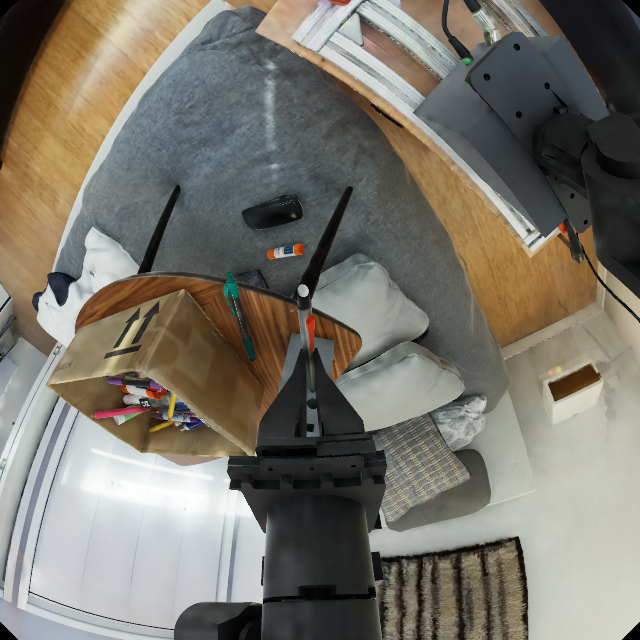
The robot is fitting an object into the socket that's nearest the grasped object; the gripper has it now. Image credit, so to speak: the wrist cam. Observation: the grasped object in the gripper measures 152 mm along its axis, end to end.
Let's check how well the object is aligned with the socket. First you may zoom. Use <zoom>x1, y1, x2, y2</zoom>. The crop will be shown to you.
<zoom>260, 350, 360, 450</zoom>
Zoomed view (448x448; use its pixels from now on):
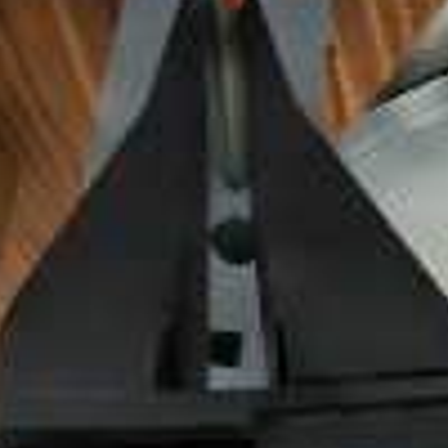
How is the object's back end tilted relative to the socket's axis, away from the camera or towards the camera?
towards
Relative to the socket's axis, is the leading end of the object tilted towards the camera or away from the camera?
away
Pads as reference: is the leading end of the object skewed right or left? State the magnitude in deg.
0 degrees
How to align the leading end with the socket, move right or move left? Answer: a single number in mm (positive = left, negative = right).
-2.8
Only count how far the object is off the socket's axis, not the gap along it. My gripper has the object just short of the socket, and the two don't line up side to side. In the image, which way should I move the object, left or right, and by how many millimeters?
Right, 2.8 mm
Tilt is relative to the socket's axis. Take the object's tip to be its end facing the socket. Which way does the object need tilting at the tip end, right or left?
Left
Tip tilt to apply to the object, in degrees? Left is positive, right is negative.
+7°
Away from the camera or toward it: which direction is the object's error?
Away from the camera.
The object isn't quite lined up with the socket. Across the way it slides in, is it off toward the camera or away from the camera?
away
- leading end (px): (237, 190)
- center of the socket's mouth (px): (237, 240)
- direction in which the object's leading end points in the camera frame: [0.01, 0.56, 0.83]
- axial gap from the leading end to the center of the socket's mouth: 6.7 mm
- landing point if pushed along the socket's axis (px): (233, 206)
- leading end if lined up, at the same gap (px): (242, 225)
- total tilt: 15 degrees
